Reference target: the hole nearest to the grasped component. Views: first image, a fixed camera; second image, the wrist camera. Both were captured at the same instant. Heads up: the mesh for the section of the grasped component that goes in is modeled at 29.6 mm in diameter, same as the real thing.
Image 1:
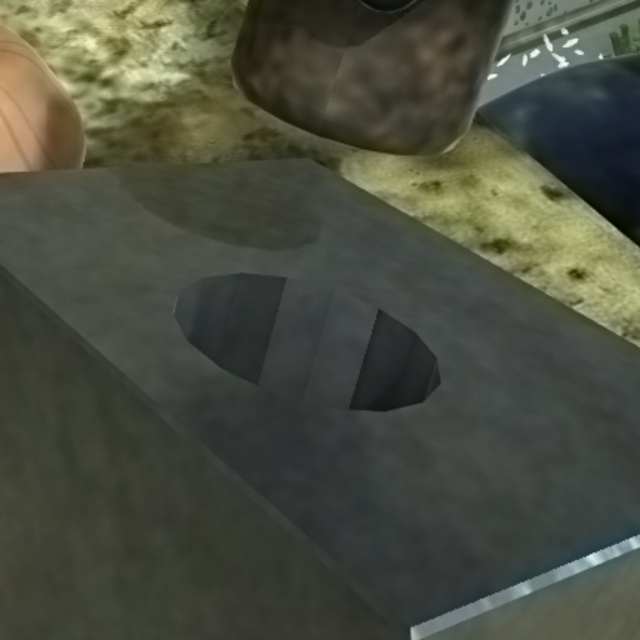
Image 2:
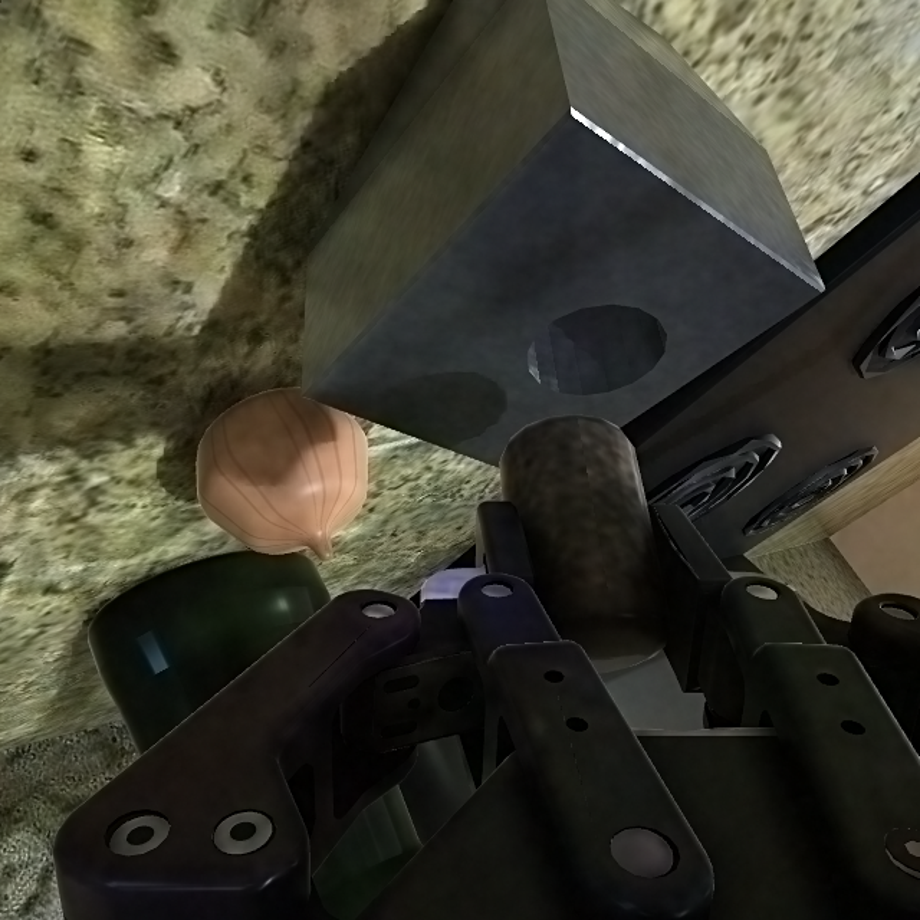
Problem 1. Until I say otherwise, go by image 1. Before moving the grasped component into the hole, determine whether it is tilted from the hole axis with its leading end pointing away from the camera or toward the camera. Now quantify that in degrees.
1° toward
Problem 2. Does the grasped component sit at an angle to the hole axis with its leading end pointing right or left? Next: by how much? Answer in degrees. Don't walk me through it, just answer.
2° left
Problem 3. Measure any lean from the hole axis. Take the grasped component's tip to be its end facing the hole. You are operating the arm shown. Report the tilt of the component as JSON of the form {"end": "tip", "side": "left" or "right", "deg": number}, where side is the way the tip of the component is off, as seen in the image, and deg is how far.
{"end": "tip", "side": "left", "deg": 2}
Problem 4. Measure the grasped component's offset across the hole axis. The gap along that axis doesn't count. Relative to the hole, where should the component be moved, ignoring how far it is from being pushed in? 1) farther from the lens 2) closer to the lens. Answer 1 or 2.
2
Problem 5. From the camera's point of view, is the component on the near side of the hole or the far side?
The far side.
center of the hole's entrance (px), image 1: (307, 336)
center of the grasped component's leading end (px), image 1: (339, 121)
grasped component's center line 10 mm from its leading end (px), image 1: (364, 43)
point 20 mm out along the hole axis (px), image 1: (351, 180)
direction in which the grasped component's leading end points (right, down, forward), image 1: [-0.26, 0.93, 0.27]
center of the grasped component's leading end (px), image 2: (564, 447)
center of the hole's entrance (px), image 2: (596, 352)
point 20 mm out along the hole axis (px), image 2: (610, 422)
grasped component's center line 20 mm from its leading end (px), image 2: (575, 525)
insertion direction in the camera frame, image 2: [-0.07, -0.84, 0.54]
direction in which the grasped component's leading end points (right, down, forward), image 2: [-0.04, -0.82, 0.57]
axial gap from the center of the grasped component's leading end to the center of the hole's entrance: 24 mm
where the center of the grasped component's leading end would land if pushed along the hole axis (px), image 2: (550, 365)
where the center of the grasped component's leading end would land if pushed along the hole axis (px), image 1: (292, 295)
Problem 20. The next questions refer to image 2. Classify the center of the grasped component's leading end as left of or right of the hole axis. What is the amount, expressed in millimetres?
11 mm left
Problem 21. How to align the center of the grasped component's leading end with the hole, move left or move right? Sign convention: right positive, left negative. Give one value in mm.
+11
